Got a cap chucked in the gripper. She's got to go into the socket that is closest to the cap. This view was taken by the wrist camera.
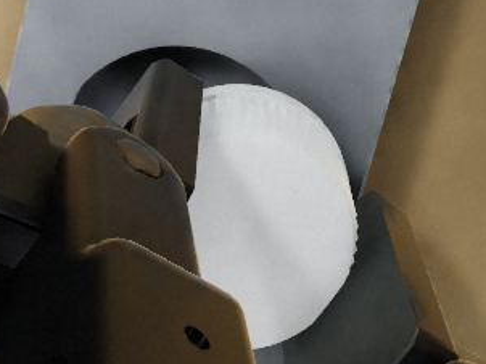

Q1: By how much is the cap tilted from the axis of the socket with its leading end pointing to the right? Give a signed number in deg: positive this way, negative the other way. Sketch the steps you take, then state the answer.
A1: Leading end at (236, 190)
10 mm back along its center line: (237, 221)
If it were straight, that would be at (231, 218)
The difference has a component of 6.7 px to the right
At about 7.63 px/mm, that's 6.7 / 7.63 = 0.9 mm
Its tail end leans asin(0.9 / 10) = 5° that way, so its leading end points to the left
Answer: -5
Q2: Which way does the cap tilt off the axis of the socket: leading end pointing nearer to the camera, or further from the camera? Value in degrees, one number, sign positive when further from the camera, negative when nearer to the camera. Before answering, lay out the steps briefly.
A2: Leading end at (236, 190)
10 mm back along its center line: (237, 221)
If it were straight, that would be at (231, 218)
The difference has a component of 1.3 px further from the camera
At about 7.29 px/mm, that's 1.3 / 7.29 = 0.2 mm
Its tail end leans asin(0.2 / 10) = 1° that way, so its leading end points nearer to the camera
Answer: -1
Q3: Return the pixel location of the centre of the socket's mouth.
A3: (177, 171)
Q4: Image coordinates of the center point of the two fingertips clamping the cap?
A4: (240, 191)
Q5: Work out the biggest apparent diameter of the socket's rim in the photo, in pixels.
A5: 257
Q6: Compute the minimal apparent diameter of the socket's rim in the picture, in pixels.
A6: 245
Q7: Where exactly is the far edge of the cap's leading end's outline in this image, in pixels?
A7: (209, 291)
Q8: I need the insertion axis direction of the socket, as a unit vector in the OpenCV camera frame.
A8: [0.02, -0.14, 0.99]
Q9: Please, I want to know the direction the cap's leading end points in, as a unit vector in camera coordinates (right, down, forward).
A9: [-0.06, -0.18, 0.98]
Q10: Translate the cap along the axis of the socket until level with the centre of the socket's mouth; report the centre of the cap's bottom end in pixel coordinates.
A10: (237, 185)
